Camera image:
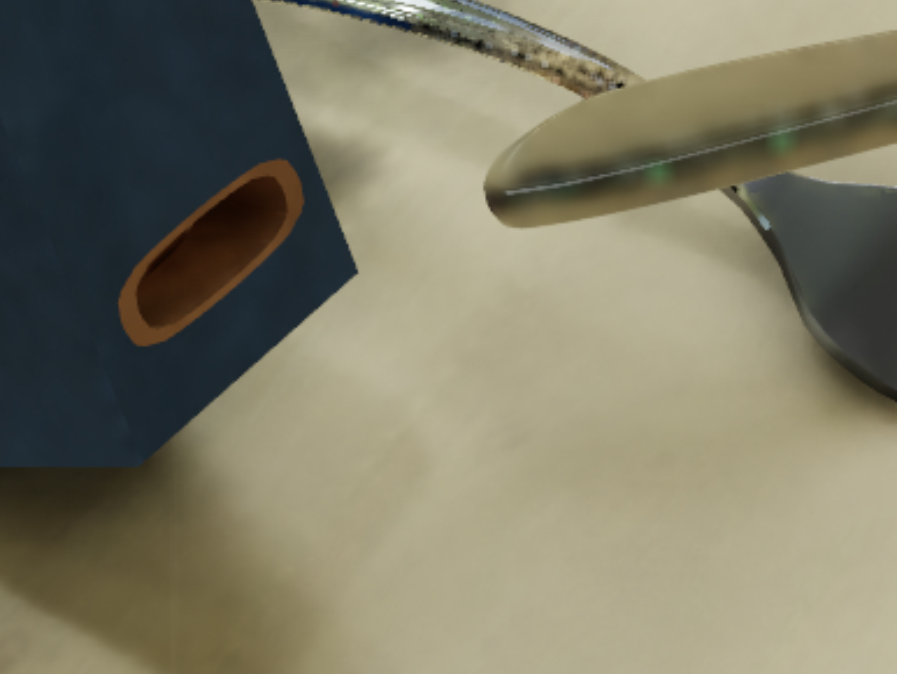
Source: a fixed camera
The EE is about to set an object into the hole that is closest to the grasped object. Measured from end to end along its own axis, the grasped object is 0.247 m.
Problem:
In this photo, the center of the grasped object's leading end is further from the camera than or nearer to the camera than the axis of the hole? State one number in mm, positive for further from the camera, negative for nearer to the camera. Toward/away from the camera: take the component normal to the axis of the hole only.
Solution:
-5.9
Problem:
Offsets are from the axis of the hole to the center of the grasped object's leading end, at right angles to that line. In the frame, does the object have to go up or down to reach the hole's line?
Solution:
It has to go down in the frame.
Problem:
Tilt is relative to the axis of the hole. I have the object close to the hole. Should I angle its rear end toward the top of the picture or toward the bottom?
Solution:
Bottom
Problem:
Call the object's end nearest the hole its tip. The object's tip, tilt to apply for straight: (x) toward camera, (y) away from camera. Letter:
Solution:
y
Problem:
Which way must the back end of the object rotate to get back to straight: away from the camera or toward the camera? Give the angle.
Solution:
Toward the camera, 3°
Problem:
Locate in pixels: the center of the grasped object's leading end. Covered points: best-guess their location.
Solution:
(505, 173)
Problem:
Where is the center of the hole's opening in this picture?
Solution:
(213, 251)
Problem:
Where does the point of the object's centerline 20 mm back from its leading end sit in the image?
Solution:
(683, 133)
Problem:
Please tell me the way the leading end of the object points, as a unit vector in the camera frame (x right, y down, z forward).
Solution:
[-0.73, 0.20, 0.66]
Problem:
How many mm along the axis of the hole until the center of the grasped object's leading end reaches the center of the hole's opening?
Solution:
42.8 mm
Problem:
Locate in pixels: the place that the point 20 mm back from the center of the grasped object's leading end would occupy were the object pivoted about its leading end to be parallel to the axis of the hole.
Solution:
(680, 162)
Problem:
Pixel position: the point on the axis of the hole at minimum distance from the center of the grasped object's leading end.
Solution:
(548, 235)
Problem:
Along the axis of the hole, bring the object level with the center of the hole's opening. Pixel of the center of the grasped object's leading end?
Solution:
(170, 193)
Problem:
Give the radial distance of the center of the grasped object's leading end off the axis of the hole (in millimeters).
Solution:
8.4
